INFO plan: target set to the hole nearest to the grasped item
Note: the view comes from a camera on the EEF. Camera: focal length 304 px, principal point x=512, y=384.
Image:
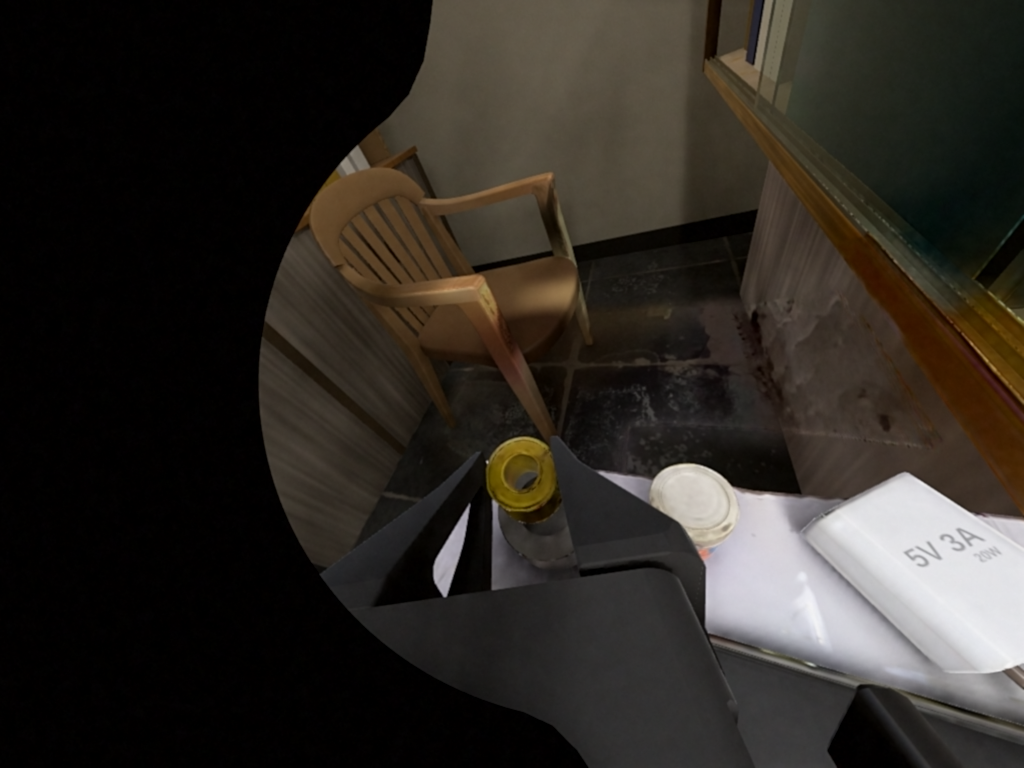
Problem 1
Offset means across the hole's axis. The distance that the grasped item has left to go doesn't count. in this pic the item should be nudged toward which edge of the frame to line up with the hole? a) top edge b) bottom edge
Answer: a

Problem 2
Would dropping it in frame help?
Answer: No

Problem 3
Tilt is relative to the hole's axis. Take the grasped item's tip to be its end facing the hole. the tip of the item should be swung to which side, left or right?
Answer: right

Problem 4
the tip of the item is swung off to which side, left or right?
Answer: left

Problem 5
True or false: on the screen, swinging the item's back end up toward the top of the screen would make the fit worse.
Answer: False

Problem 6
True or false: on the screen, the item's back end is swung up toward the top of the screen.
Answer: False

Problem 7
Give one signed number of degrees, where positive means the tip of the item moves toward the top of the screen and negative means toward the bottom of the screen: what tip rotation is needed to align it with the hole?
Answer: -7
